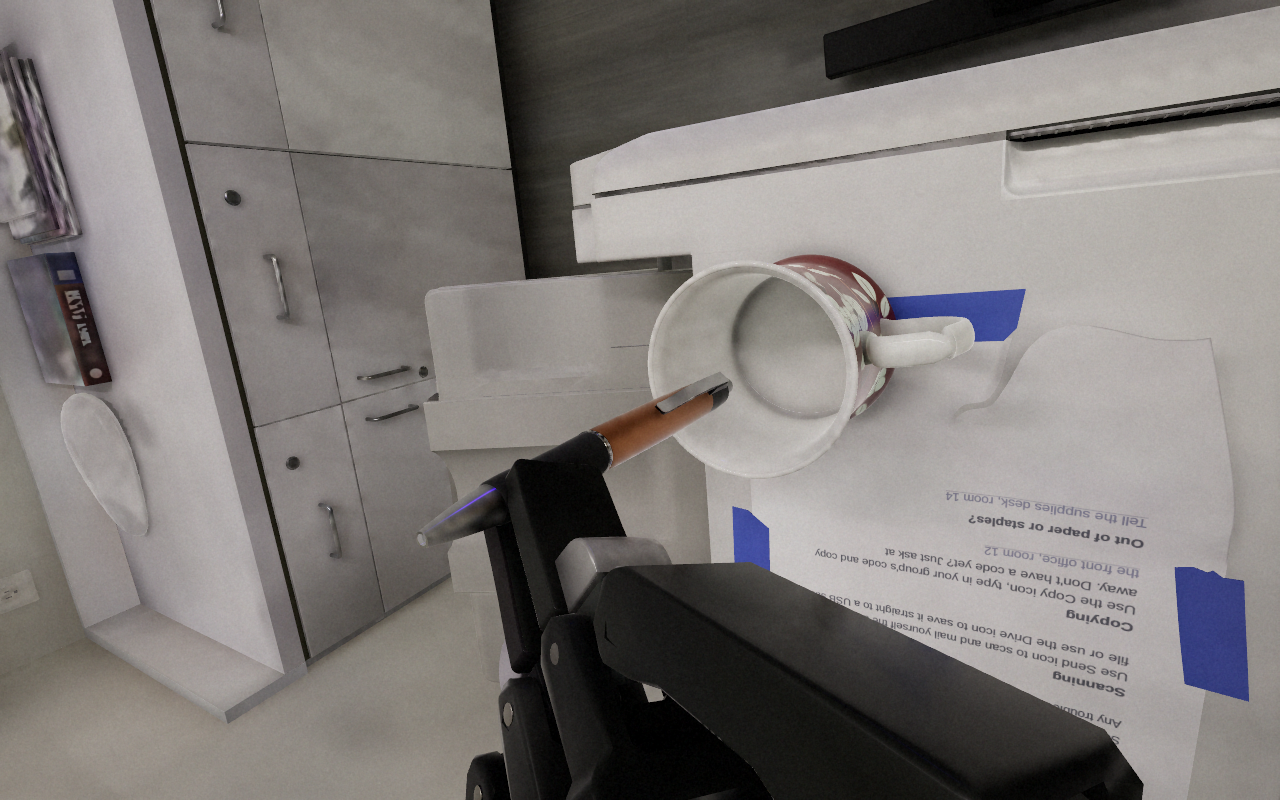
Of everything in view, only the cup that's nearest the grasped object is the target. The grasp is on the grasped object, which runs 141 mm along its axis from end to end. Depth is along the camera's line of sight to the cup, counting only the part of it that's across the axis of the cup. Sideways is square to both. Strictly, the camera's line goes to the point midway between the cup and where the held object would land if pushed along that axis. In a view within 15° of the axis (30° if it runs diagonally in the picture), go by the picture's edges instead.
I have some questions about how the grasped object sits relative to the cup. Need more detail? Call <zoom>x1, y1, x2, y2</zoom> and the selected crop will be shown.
<zoom>540, 130, 940, 530</zoom>
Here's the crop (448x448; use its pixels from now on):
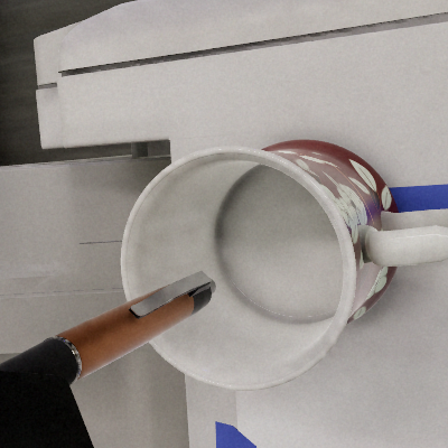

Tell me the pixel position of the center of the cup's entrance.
(228, 271)

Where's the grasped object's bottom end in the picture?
(208, 285)

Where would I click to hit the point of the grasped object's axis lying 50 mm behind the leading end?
(133, 323)

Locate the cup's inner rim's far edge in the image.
(141, 317)

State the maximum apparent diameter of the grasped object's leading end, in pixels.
18 px

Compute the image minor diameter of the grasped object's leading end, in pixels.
16 px

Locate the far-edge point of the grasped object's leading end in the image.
(201, 289)

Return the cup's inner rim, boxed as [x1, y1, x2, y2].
[127, 153, 347, 381]

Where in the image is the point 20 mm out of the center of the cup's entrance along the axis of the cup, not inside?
(206, 282)

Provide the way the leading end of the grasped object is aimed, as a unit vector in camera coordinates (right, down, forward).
[0.52, -0.23, 0.82]

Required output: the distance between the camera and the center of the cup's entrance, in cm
26.6 cm

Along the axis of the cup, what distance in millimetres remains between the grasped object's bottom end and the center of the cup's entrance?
30.7 mm

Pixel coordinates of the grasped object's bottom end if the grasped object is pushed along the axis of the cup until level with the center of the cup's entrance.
(241, 268)

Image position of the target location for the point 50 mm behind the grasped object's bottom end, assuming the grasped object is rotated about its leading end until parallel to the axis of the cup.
(135, 324)

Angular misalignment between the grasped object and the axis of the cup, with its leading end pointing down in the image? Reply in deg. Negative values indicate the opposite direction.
0

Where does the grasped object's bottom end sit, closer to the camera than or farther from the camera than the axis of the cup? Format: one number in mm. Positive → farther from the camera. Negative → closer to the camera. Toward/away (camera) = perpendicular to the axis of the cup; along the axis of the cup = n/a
-5.4

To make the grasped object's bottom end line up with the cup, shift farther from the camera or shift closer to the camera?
Farther

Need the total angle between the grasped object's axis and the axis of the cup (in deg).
1 deg
